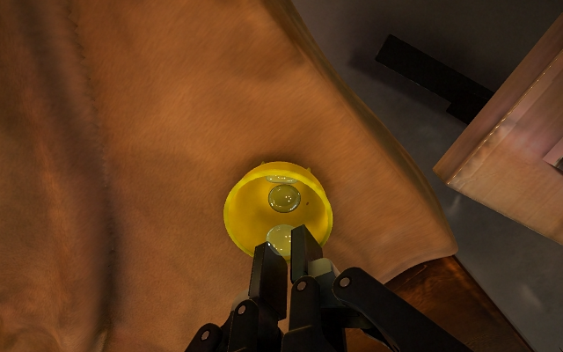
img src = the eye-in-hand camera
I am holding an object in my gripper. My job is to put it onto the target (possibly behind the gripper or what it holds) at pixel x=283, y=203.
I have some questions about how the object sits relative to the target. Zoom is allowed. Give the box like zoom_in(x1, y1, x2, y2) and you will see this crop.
zoom_in(240, 180, 340, 280)
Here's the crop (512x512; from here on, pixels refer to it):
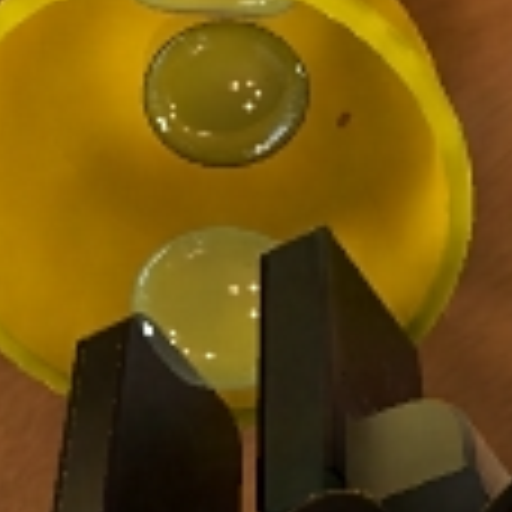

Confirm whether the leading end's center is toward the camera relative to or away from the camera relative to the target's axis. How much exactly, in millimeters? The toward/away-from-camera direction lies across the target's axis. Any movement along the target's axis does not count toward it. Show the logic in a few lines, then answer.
Leading end at (227, 293), target at (221, 118)
Gap along the axis ≈ 21.3 mm
Pushed straight on, it lands at (241, 187)
Its miss has a component of 64.7 px away from the camera
Scale that way ≈ 7.19 px/mm
Offset = 64.7 / 7.19 = 9.0 mm
So: Away, 9.0 mm

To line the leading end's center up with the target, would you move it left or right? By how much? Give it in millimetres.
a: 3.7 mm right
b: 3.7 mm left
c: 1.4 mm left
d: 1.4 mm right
b

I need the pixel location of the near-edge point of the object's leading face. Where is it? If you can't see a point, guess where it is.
(239, 218)

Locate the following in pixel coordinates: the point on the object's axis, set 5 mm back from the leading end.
(224, 323)

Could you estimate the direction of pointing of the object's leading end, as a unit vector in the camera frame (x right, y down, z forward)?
[0.08, -0.46, 0.88]

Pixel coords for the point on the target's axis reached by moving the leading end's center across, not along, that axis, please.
(203, 219)
